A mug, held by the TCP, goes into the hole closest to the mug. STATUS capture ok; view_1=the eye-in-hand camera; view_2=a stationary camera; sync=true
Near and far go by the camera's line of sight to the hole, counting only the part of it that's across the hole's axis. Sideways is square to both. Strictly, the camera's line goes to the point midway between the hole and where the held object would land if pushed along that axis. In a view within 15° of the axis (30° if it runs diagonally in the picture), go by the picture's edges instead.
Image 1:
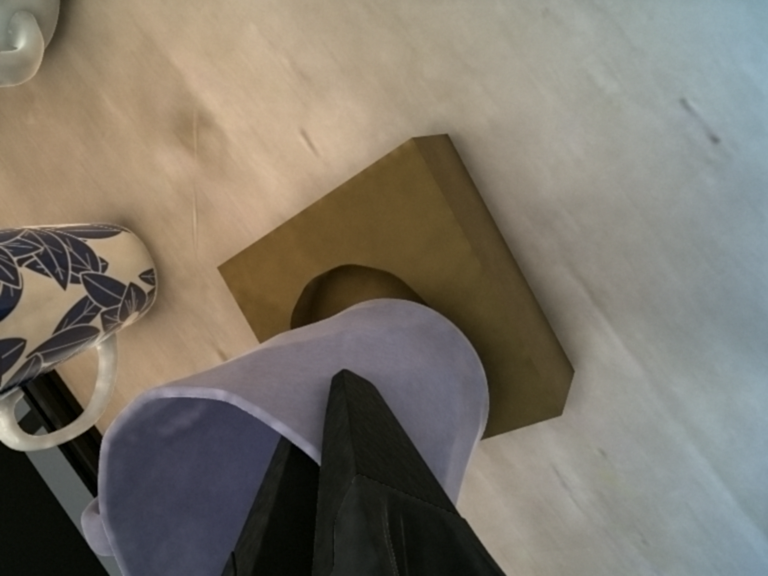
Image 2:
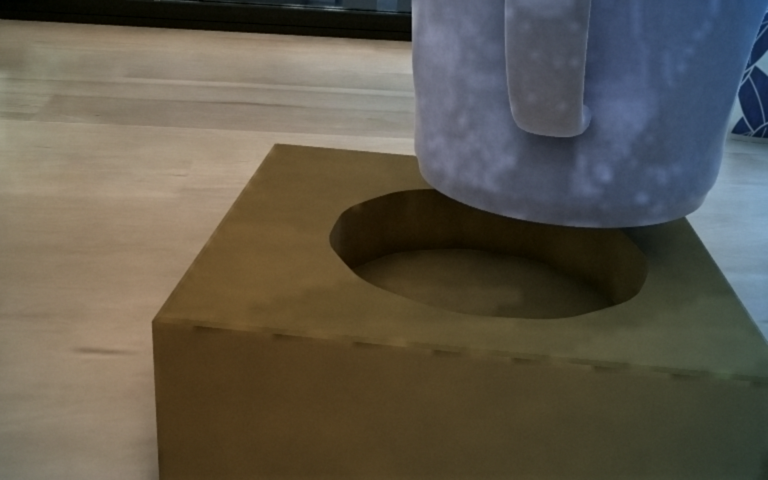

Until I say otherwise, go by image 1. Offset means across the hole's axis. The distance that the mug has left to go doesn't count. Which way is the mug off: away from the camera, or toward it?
toward
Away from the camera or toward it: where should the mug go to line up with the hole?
Away from it
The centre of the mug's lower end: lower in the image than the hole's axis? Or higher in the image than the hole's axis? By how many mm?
lower, 20.3 mm
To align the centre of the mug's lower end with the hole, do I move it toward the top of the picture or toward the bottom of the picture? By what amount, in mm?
up, 20.3 mm
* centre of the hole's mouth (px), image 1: (364, 349)
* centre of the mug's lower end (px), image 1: (401, 383)
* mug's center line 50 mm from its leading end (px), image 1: (337, 448)
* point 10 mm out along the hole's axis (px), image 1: (352, 358)
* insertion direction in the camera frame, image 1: [0.41, -0.27, 0.87]
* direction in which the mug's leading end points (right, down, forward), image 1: [0.43, -0.25, 0.87]
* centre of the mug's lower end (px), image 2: (558, 174)
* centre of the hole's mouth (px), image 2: (487, 242)
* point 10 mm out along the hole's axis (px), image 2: (492, 202)
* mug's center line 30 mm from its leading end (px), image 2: (575, 49)
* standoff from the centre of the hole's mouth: 12.8 mm
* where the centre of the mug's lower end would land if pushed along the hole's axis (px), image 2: (551, 222)
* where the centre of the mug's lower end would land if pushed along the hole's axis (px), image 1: (414, 370)
